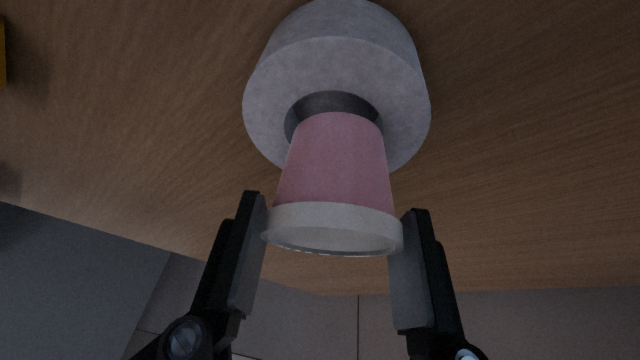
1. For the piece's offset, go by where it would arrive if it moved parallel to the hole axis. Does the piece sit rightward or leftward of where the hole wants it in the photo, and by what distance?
Rightward, 2.7 mm
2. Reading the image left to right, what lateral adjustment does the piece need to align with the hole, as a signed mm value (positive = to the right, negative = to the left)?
-2.7 mm
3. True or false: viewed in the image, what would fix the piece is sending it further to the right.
False
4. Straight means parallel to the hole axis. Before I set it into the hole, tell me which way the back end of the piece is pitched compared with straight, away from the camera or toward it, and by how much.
Away from the camera by 9°
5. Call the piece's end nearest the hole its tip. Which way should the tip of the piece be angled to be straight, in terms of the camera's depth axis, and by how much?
Away from the camera, 9°
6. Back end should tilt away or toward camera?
toward
